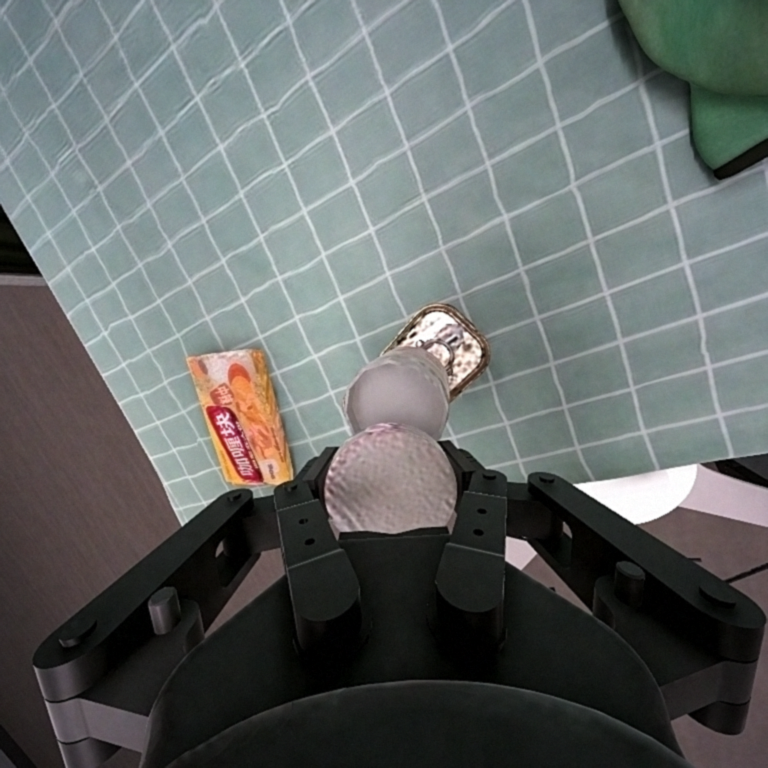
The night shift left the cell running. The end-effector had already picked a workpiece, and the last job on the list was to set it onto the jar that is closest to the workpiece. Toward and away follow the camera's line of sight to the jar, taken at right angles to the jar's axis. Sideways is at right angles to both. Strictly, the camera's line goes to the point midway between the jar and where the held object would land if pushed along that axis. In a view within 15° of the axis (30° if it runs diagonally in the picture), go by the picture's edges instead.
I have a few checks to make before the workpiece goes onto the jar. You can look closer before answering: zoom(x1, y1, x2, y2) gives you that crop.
zoom(280, 300, 570, 590)
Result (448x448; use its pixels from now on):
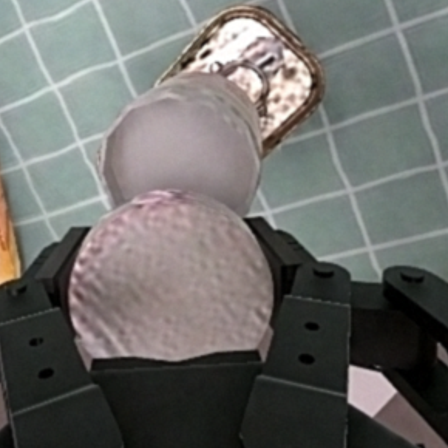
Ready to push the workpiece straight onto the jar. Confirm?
No. Swing the workpiece's back end 11 degrees left and 11 degrees to the far side, pivoting on its leading end. Move the workpiece 11.7 mm left and 25.1 mm to the near side. Then guide it straight on.
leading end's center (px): (169, 280)
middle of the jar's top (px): (174, 173)
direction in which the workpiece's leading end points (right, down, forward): [-0.01, -0.18, 0.98]
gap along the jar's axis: 13.1 mm
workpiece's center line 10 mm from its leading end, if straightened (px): (161, 302)
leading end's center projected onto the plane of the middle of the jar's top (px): (179, 256)
